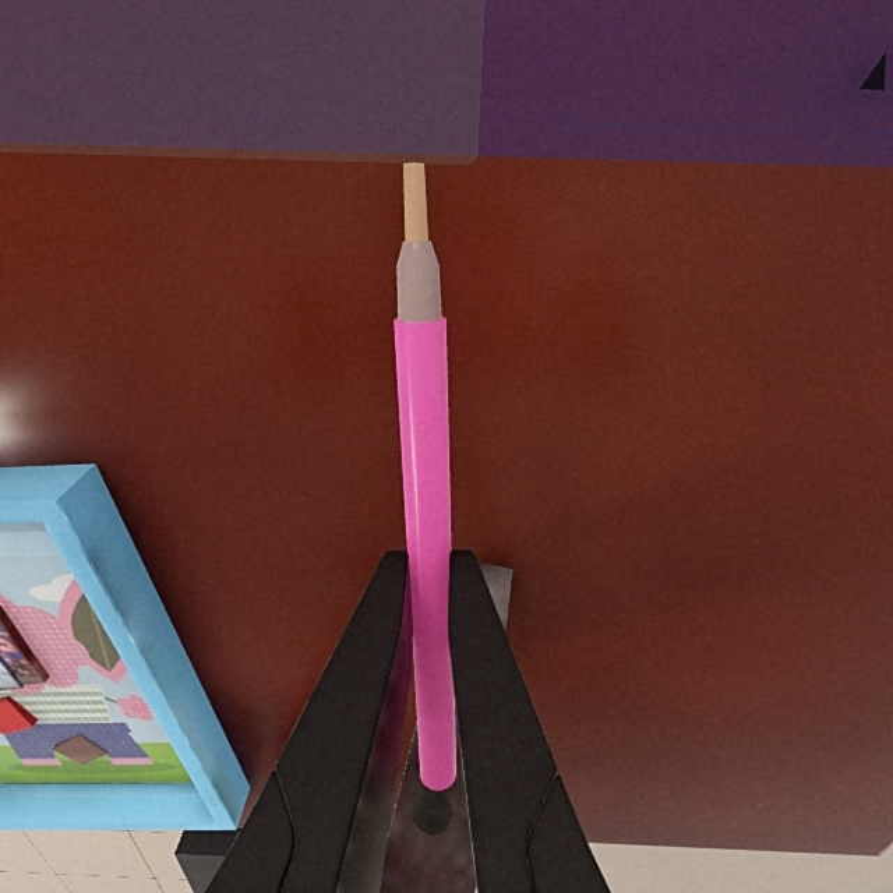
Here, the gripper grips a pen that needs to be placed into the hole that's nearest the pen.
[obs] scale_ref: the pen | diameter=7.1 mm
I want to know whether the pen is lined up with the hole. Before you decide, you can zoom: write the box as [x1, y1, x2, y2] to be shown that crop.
[320, 660, 550, 890]
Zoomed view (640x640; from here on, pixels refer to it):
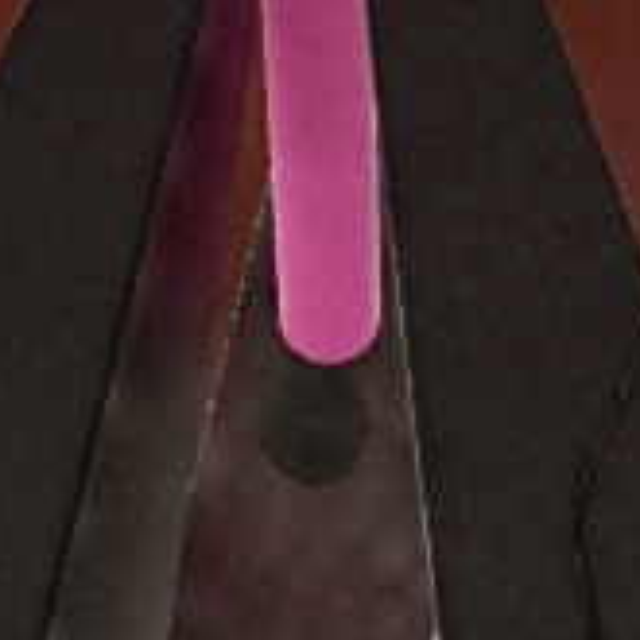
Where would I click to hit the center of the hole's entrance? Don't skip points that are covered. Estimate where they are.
[312, 421]
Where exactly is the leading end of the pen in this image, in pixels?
[330, 314]
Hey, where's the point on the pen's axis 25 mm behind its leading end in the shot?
[319, 46]
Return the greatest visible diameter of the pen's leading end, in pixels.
100 px
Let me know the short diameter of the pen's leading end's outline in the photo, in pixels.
93 px
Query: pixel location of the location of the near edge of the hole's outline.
[297, 483]
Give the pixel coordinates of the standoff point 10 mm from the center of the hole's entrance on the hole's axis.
[330, 350]
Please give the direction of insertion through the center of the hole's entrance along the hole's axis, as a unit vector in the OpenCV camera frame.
[-0.14, 0.85, 0.52]
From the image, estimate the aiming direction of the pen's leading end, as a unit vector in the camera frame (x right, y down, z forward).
[0.02, 0.93, 0.37]
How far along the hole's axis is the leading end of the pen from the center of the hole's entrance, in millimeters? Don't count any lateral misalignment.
9.5 mm
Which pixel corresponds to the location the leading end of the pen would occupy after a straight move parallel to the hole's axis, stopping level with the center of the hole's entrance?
[313, 381]
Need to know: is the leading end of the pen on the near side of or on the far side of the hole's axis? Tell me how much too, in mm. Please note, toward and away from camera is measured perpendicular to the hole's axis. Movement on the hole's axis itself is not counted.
far side, 2.6 mm
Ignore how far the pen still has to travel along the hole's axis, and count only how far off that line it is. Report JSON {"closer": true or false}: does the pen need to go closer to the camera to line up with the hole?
{"closer": true}
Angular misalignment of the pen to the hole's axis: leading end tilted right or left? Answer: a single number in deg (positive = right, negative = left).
11
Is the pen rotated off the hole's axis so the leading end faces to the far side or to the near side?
near side
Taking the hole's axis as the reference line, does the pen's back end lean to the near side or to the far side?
far side
